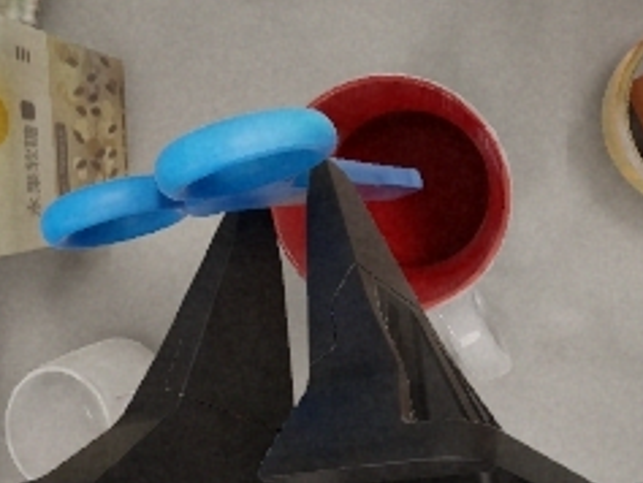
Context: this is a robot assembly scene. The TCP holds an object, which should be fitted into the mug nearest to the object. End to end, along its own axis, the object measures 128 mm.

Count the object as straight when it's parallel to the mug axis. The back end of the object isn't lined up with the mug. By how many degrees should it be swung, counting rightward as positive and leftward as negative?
+17°
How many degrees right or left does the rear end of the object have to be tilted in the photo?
17° right.
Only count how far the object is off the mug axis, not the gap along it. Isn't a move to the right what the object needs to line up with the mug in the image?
No
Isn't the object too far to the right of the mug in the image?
Yes
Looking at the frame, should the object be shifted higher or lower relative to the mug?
Lower
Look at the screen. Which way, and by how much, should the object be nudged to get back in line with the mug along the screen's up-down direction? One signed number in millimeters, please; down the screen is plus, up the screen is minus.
+3 mm
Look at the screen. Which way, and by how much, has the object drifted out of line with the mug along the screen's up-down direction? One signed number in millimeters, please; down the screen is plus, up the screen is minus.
-3 mm
